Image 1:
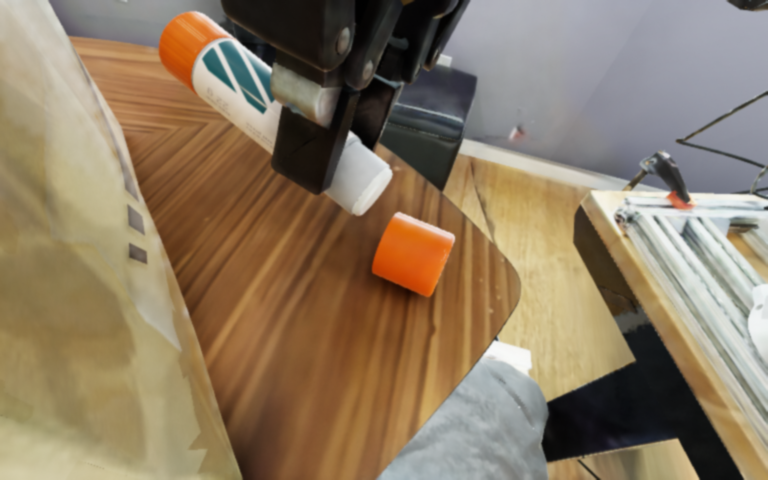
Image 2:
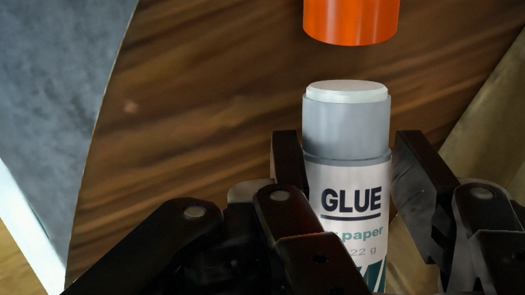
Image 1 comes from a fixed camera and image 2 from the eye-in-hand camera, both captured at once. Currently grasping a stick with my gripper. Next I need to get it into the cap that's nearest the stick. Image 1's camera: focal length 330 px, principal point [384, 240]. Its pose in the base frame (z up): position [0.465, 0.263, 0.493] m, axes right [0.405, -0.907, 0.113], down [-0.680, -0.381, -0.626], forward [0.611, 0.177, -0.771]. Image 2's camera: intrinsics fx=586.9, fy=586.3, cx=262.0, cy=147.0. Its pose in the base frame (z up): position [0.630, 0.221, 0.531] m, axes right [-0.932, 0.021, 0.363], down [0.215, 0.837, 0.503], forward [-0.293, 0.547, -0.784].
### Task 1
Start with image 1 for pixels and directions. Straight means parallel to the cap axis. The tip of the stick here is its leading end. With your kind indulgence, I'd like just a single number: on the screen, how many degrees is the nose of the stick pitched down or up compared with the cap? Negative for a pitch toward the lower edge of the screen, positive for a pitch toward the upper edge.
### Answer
-16°
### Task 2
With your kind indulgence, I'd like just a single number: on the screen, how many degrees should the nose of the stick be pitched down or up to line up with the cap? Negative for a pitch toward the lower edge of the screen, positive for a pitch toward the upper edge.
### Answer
+16°
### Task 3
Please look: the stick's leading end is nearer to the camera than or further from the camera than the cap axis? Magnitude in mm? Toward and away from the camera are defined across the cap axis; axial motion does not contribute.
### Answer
6 mm nearer
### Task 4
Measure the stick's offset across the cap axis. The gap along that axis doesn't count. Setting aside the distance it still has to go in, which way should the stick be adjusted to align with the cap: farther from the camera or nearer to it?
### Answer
Farther
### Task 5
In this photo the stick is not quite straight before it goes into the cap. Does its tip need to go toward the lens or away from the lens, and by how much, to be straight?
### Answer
Toward the lens, 8°
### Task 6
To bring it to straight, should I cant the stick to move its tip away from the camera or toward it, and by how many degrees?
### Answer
Tip toward the camera, 8°
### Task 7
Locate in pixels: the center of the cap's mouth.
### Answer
[386, 242]
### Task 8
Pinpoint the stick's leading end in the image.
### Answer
[376, 195]
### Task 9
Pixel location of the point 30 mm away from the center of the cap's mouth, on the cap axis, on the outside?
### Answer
[322, 216]
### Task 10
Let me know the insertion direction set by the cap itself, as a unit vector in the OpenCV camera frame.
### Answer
[0.91, 0.38, -0.18]
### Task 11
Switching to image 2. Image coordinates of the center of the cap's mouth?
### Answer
[349, 27]
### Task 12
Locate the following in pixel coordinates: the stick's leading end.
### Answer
[346, 84]
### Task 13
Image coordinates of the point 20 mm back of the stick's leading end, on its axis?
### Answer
[344, 153]
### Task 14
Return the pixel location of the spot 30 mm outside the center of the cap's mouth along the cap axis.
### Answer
[344, 116]
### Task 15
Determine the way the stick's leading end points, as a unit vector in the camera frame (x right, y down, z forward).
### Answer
[-0.01, -0.97, -0.26]
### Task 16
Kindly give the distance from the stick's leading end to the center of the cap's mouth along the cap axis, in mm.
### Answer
10
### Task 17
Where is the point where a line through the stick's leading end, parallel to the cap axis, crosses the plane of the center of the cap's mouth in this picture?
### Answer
[348, 51]
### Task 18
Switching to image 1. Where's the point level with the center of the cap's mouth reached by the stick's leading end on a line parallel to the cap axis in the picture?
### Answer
[399, 204]
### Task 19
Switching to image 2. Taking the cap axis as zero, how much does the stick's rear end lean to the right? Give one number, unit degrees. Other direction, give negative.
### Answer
2
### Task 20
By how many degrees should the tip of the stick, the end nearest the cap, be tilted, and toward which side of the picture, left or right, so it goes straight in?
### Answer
2° to the right
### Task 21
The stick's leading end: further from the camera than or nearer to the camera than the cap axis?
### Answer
nearer
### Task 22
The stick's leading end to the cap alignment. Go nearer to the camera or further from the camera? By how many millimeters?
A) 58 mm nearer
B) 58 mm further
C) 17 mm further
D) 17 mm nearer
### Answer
C
